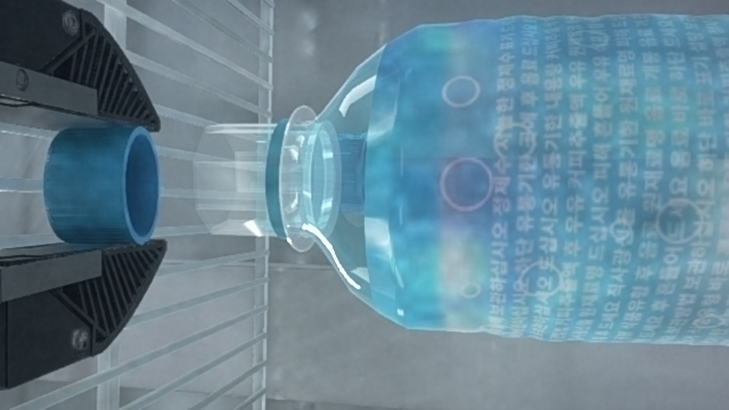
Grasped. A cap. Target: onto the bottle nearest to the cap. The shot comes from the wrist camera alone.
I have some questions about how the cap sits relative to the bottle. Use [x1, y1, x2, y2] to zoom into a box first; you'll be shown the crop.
[0, 10, 390, 400]
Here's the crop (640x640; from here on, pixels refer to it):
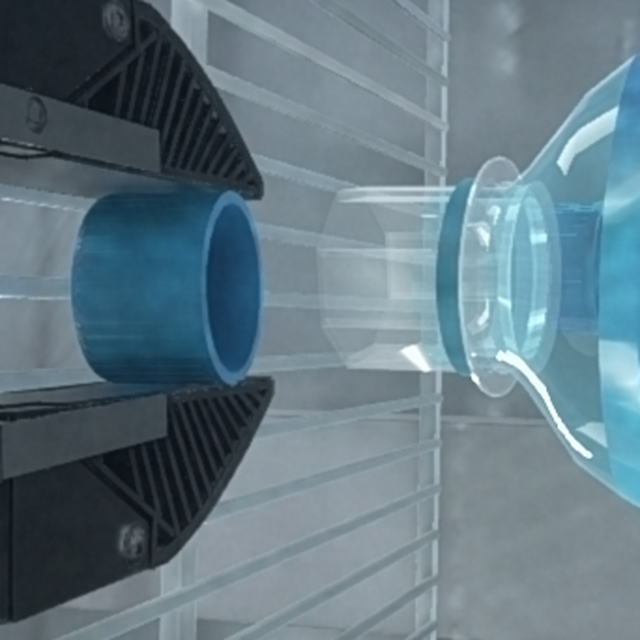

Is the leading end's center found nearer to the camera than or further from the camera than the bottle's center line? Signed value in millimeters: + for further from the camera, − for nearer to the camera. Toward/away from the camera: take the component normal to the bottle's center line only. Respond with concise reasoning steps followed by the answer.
Leading end at [235, 288], bottle at [357, 276]
Gap along the axis ≈ 29.7 mm
Pushed straight on, it lands at [408, 291]
Its miss has a component of 51.1 px further from the camera
Scale that way ≈ 2.64 px/mm
Offset = 51.1 / 2.64 = 19.4 mm
=> 19.4

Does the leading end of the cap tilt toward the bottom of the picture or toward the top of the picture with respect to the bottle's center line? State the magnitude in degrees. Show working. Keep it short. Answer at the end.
Leading end at [235, 288]
20 mm back along its center line: [111, 289]
If it were straight, that would be at [126, 286]
The difference has a component of 2.8 px toward the bottom of the picture
At about 6.08 px/mm, that's 2.8 / 6.08 = 0.5 mm
Its back end leans asin(0.5 / 20) = 1° that way, so its leading end points toward the top of the picture
=> 1° up

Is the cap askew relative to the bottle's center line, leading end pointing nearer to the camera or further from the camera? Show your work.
Leading end at [235, 288]
20 mm back along its center line: [111, 289]
If it were straight, that would be at [126, 286]
The difference has a component of 17.3 px nearer to the camera
At about 3.86 px/mm, that's 17.3 / 3.86 = 4.5 mm
Its back end leans asin(4.5 / 20) = 13° that way, so its leading end points further from the camera
=> Further

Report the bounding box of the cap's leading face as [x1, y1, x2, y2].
[202, 190, 263, 384]

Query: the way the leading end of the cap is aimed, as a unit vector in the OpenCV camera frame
[1.00, -0.01, 0.03]

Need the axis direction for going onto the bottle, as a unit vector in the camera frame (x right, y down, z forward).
[0.98, 0.02, -0.20]

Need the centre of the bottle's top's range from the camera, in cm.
15.4 cm

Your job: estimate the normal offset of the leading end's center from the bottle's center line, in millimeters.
19.5
